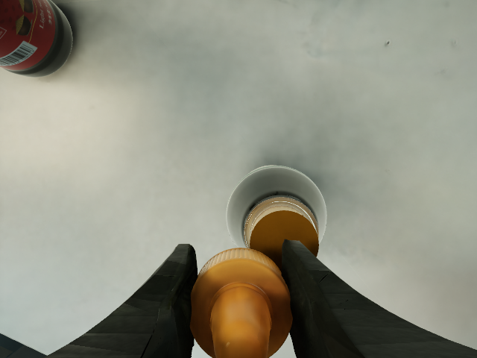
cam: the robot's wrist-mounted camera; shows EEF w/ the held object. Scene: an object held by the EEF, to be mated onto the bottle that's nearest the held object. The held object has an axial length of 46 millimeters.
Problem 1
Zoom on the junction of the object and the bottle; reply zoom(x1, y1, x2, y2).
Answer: zoom(70, 78, 350, 358)
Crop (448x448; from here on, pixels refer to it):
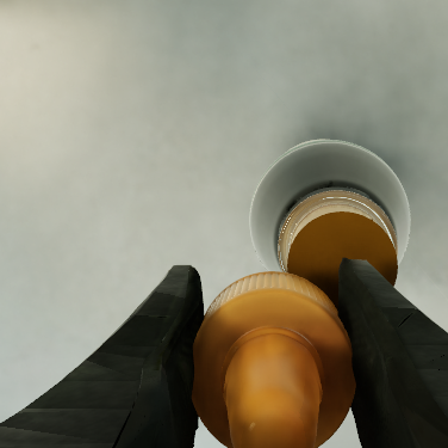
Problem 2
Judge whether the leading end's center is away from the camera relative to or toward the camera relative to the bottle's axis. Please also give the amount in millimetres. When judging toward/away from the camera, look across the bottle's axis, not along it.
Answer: away, 13 mm
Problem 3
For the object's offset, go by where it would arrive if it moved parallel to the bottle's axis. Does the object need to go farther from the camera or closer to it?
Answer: Closer to the camera, by 13 mm.
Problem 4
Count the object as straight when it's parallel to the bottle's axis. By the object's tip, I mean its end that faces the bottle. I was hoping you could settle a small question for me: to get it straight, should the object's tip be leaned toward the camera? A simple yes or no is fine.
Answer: Yes
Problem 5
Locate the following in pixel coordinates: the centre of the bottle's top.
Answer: (342, 266)
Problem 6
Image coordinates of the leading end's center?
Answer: (272, 345)
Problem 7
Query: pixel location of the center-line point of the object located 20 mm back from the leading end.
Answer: (272, 377)
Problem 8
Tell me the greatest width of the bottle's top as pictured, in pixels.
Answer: 112 px
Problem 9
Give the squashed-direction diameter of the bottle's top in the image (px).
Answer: 108 px
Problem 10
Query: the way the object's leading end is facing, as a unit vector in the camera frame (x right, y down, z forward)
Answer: [0.00, 0.05, 1.00]
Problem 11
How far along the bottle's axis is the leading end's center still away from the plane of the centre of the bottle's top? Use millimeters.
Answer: Hard to tell from nearly end-on: about 8 to 22 mm. A look from the side would help.
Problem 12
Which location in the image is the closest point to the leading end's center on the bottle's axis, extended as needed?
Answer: (346, 281)
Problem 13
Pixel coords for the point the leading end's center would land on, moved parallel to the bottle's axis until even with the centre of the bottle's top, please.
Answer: (275, 324)
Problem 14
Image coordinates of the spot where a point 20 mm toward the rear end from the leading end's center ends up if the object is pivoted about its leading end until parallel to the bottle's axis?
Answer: (265, 388)
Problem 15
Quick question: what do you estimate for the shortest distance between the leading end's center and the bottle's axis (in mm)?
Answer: 21 mm
